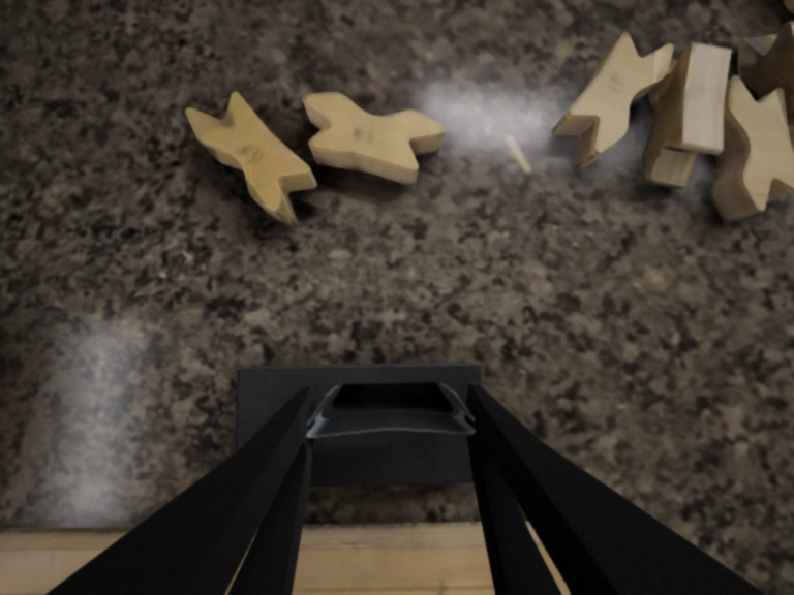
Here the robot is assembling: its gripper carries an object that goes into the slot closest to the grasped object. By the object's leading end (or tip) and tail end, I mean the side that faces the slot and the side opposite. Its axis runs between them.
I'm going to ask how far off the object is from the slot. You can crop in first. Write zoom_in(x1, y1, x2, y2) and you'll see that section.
zoom_in(250, 300, 450, 500)
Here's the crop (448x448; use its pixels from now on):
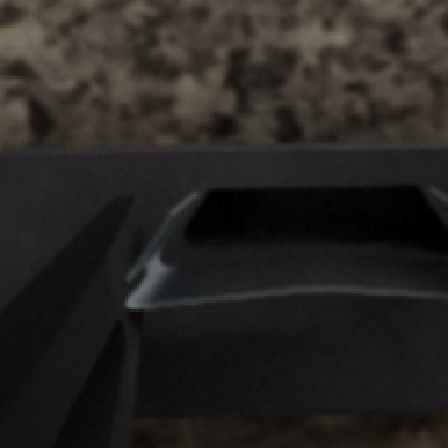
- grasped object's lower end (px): (314, 228)
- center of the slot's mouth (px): (314, 223)
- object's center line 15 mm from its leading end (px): (316, 246)
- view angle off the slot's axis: 9°
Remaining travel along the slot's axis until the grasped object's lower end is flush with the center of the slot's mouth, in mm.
Hard to tell when looking along the axis: about 13 to 28 mm. A side view would settle it.
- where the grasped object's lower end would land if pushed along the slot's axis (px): (313, 208)
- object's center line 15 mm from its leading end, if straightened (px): (316, 249)
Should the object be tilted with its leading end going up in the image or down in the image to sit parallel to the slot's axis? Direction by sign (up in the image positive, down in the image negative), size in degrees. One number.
1
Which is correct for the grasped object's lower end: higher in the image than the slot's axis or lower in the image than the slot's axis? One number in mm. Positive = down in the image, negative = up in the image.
-2.5
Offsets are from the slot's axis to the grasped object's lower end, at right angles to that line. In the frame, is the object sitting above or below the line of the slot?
Above
